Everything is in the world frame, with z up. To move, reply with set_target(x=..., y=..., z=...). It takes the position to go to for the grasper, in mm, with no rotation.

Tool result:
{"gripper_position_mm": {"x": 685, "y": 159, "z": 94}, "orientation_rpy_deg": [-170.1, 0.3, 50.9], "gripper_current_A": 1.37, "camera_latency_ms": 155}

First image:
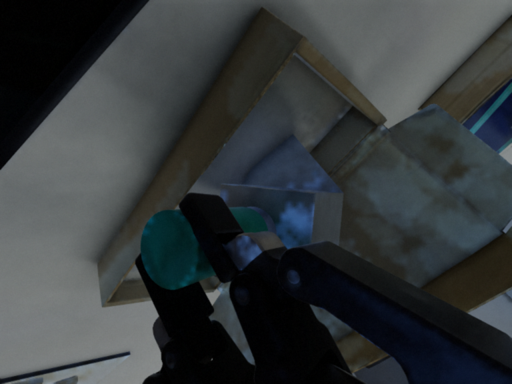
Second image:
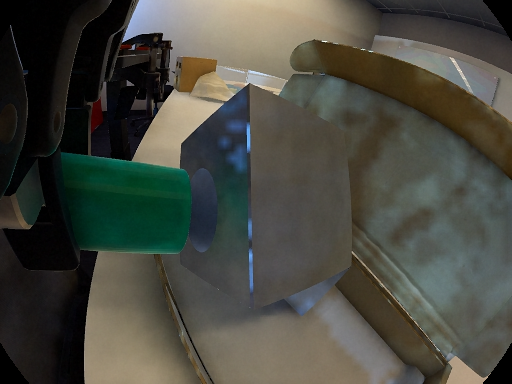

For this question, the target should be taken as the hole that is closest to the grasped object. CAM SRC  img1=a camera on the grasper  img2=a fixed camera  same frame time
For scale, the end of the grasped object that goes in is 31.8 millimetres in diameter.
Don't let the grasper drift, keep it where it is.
set_target(x=685, y=159, z=94)
